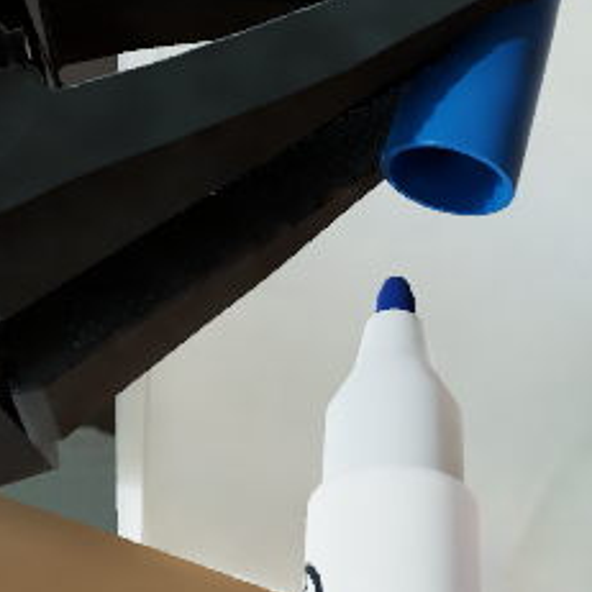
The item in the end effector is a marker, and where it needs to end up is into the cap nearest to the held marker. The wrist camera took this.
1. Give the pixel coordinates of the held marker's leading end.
[395, 279]
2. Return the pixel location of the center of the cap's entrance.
[447, 180]
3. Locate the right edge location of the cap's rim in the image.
[506, 197]
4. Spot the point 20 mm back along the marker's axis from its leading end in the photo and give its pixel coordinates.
[393, 440]
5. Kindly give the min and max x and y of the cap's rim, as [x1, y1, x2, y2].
[388, 146, 506, 212]
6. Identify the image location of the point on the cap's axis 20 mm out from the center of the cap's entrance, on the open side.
[404, 336]
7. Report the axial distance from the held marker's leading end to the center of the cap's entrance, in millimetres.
17.6
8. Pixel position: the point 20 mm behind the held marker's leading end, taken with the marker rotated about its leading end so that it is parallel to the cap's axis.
[345, 459]
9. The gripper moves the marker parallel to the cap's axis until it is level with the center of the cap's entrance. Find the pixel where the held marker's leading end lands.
[435, 138]
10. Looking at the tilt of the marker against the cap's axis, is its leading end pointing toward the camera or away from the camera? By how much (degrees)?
17° away
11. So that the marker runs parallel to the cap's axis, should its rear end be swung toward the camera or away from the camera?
away
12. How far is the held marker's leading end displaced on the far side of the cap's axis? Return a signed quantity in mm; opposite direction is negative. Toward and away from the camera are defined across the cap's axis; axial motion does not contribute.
-8.1
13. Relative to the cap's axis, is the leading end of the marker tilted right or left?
left
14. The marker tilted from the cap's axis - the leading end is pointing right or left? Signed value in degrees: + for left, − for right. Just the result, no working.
11
